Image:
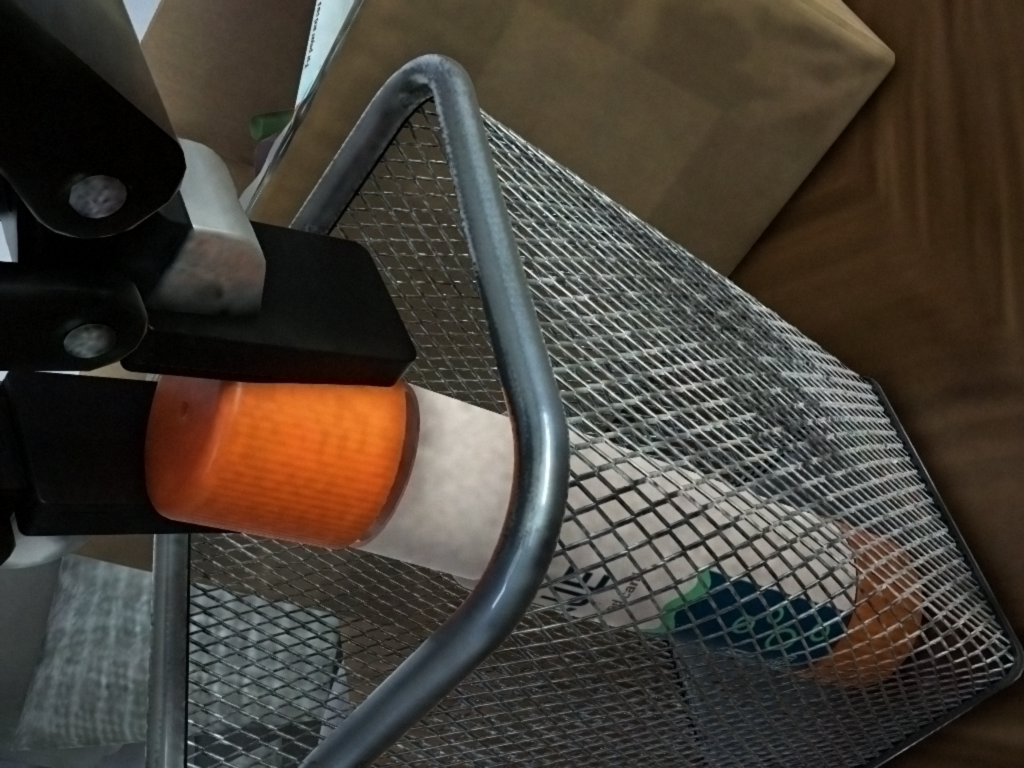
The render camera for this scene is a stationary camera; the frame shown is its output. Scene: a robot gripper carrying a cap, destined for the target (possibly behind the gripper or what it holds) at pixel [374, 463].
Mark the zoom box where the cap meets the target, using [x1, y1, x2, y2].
[120, 260, 460, 600]
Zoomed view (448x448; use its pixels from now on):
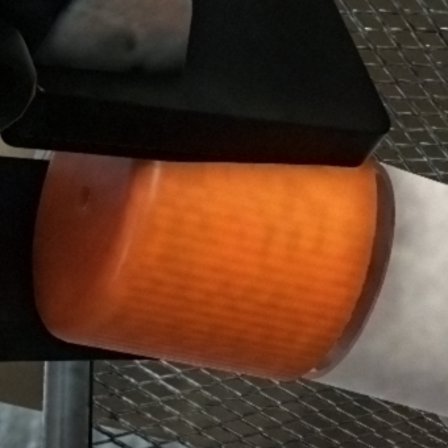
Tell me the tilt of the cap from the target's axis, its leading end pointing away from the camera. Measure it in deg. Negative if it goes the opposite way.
4
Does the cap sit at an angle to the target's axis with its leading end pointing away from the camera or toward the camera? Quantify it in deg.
Away, 4°
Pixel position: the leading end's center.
(307, 248)
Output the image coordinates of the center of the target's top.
(335, 267)
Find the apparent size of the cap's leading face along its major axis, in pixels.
268 px
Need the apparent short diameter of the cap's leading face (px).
123 px
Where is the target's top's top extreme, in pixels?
(369, 158)
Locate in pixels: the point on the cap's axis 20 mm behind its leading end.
(126, 206)
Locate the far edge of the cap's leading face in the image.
(251, 232)
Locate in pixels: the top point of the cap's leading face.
(339, 118)
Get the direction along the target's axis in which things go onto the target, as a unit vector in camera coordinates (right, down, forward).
[0.82, 0.29, 0.49]
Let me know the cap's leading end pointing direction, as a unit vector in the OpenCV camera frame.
[0.80, 0.23, 0.56]
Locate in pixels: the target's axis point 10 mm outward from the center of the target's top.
(249, 241)
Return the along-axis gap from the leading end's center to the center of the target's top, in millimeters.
4 mm
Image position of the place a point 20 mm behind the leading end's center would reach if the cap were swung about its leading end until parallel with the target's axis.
(124, 193)
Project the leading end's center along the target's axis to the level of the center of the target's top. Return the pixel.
(338, 257)
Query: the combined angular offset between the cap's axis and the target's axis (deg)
6°
